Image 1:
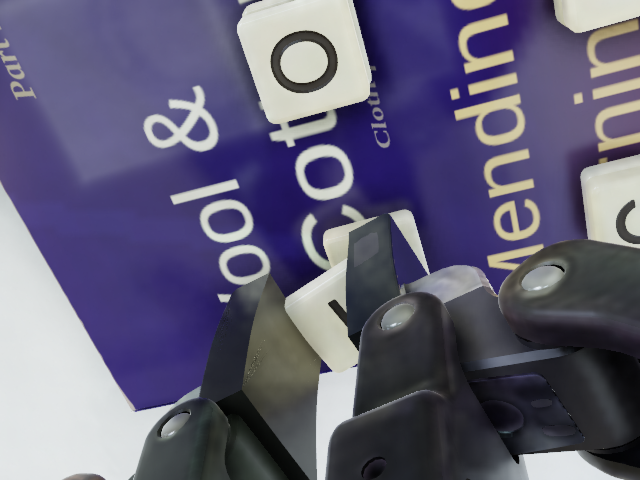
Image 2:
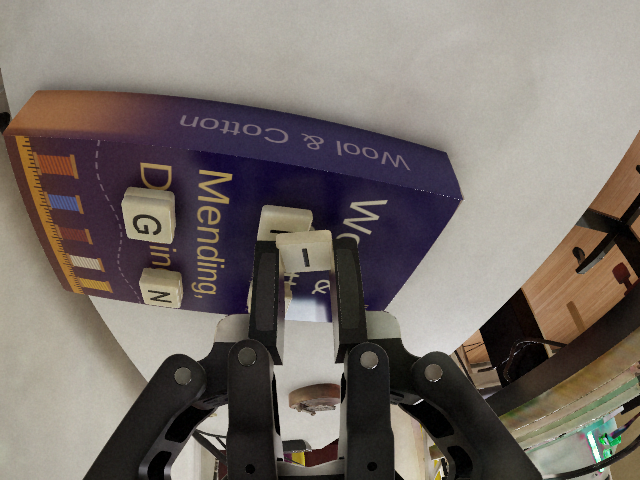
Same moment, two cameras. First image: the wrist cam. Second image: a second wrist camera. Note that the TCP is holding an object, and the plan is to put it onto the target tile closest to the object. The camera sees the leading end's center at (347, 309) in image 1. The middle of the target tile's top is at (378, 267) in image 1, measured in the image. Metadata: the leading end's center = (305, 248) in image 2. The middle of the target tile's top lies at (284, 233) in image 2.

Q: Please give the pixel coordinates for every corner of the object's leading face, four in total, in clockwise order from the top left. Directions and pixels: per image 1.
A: (280, 300), (358, 249), (413, 319), (336, 365)
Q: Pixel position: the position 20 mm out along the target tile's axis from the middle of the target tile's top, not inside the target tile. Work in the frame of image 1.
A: (383, 325)
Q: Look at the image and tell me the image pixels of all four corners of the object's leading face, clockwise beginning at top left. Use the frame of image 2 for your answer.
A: (275, 233), (330, 228), (333, 261), (284, 265)
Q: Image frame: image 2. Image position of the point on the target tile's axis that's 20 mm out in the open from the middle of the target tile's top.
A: (285, 274)
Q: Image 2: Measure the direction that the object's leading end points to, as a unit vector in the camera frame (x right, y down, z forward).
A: [-0.04, -0.77, 0.63]
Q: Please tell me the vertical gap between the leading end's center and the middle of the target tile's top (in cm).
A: 0.9
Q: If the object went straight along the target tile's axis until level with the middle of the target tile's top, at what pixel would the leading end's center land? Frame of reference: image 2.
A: (304, 230)
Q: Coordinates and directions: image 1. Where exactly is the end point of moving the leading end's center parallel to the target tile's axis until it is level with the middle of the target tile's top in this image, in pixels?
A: (347, 285)
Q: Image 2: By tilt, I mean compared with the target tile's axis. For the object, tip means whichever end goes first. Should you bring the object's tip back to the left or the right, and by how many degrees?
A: The left, 3°
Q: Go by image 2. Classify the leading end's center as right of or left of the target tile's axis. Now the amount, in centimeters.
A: 0.8 cm right
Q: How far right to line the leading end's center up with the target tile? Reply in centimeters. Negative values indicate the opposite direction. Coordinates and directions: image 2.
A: -0.8
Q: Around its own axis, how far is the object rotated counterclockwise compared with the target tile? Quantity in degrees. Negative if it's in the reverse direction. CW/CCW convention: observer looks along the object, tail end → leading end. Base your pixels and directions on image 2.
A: 19
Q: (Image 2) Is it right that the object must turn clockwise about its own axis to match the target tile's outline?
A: yes
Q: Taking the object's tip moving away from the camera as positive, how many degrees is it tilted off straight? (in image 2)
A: -4°
